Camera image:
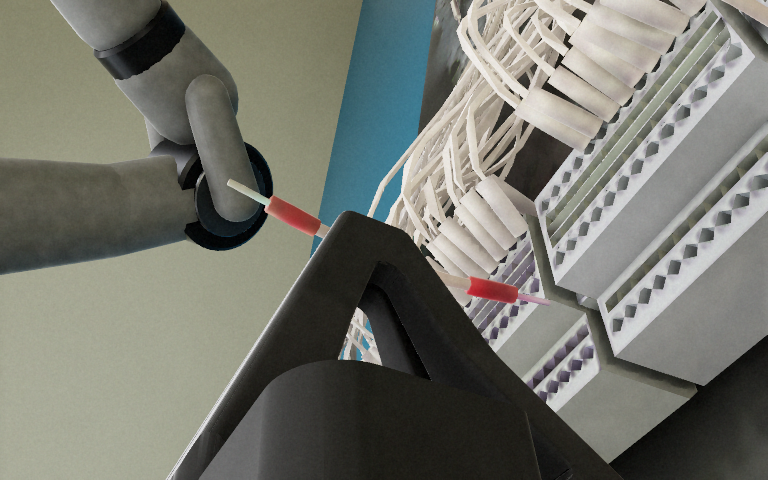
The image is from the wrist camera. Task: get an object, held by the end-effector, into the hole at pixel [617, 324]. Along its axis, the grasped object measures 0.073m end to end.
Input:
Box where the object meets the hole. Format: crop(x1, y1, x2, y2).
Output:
crop(430, 140, 710, 420)
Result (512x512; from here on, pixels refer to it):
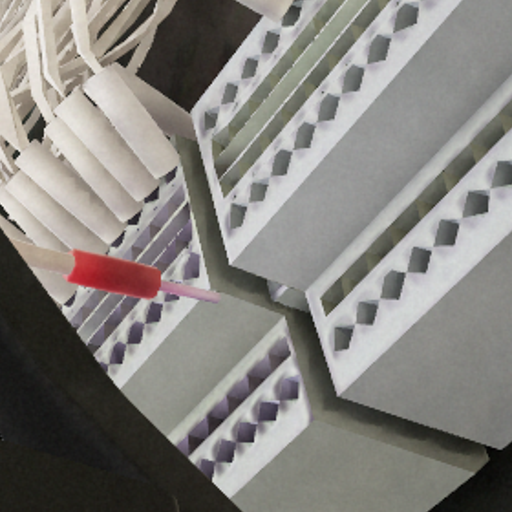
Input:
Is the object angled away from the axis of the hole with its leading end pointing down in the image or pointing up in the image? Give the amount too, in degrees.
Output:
1° down
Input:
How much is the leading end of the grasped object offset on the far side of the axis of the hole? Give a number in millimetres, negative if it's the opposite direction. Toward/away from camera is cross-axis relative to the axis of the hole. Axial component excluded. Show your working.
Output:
Leading end at (218, 299), hole at (342, 338)
Gap along the axis ≈ 22.4 mm
Pushed straight in, it lands at (372, 352)
Its miss has a component of 32.6 px closer to the camera
Scale that way ≈ 4.91 px/mm
Offset = 32.6 / 4.91 = 6.6 mm
Answer: -6.6
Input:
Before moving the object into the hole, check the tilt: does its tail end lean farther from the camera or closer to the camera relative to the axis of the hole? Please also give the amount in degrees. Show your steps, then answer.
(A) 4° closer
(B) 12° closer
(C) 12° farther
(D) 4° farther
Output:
If it were straight, the object would be seen about 60° from end-on
It's seen about 56° from end-on
Its tail end leans 60 - 56 = 4° closer to the camera, so its leading end points farther from the camera
Answer: A
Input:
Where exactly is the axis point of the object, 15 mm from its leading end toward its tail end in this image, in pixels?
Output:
(113, 260)
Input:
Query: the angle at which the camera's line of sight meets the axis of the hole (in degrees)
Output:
55
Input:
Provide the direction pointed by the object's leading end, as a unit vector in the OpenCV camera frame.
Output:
[0.88, 0.33, 0.35]
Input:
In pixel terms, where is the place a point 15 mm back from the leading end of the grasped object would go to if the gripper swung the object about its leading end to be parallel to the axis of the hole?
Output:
(108, 261)
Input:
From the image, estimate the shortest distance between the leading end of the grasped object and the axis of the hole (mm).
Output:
6.6
